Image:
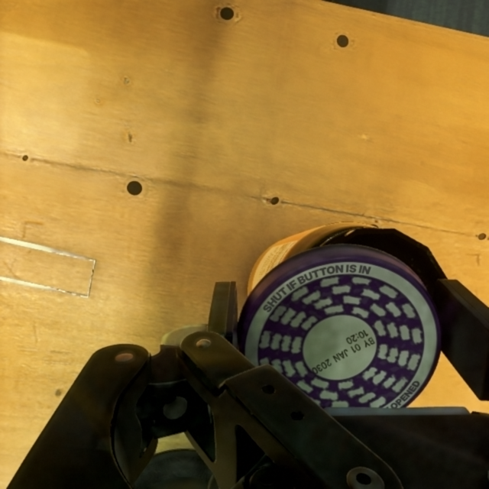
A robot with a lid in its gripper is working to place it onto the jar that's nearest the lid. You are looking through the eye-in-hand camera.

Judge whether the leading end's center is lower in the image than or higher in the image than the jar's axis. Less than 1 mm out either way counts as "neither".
lower

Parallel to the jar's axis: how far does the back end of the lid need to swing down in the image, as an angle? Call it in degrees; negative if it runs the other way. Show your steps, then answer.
Leading end at (335, 337)
10 mm back along its center line: (341, 353)
If it were straight, that would be at (345, 341)
The difference has a component of 12.8 px down in the image
At about 3.17 px/mm, that's 12.8 / 3.17 = 4.0 mm
Its back end leans asin(4.0 / 10) = 24° that way, so its leading end points up in the image
Answer: -24

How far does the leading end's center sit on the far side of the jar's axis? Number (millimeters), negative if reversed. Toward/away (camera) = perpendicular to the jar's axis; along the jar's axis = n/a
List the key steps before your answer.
Leading end at (335, 337), jar at (379, 303)
Gap along the axis ≈ 21.1 mm
Pushed straight on, it lands at (318, 330)
Its miss has a component of 53.4 px toward the camera
Scale that way ≈ 2.52 px/mm
Offset = 53.4 / 2.52 = 21.2 mm
Answer: -21.2

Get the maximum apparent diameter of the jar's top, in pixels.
156 px

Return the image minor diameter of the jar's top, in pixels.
146 px

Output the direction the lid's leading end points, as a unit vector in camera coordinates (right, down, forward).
[-0.02, -0.33, 0.94]

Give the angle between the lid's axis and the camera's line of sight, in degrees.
32°

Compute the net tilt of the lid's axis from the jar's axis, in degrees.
24°
